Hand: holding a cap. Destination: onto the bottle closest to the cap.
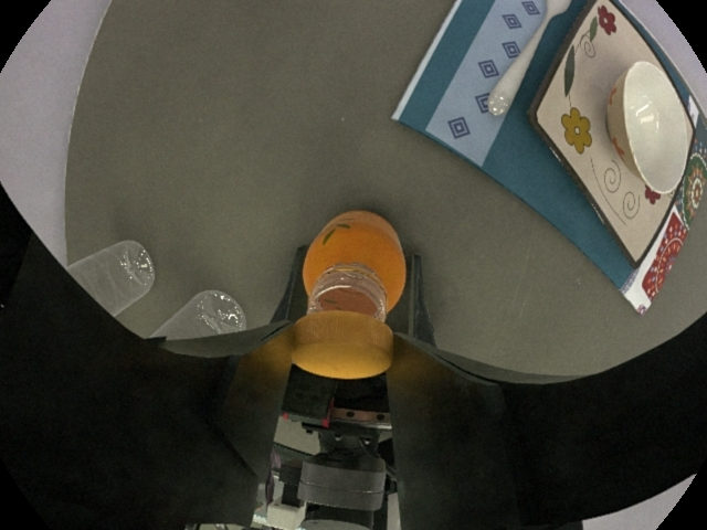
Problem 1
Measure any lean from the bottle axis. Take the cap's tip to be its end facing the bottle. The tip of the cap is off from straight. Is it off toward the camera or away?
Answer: toward
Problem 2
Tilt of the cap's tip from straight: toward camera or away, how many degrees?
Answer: Toward, 28°
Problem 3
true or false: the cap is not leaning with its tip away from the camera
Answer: true
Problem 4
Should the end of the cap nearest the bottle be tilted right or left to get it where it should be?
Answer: right
